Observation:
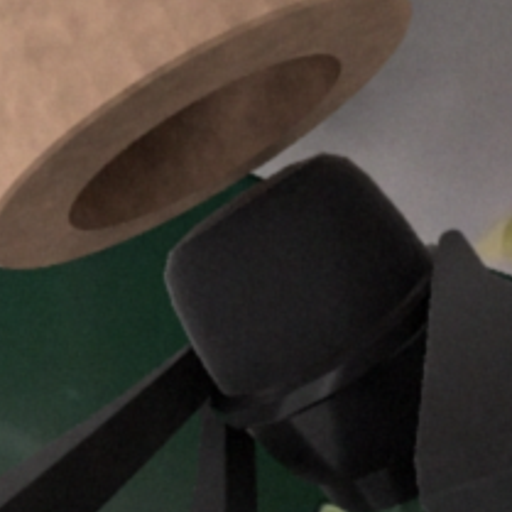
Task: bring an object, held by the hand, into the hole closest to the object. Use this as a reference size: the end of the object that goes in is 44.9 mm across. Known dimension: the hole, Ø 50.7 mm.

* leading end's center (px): (240, 193)
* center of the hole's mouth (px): (209, 149)
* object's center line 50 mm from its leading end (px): (387, 412)
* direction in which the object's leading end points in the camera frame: [-0.55, -0.83, 0.04]
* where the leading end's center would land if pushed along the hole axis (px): (221, 162)
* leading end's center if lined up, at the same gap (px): (230, 184)
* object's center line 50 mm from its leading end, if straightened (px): (387, 427)
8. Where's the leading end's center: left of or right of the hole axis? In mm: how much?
right, 0.6 mm
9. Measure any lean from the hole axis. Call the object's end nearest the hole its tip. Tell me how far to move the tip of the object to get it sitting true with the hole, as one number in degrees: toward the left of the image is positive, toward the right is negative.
-1.9°
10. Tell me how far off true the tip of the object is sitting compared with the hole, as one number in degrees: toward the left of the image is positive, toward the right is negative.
1.9°
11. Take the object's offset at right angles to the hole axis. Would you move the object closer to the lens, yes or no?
Yes
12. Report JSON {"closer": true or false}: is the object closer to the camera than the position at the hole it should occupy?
{"closer": false}
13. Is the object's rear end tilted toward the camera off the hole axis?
no
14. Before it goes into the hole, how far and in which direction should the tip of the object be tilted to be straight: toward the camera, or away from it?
8.6° away from the camera
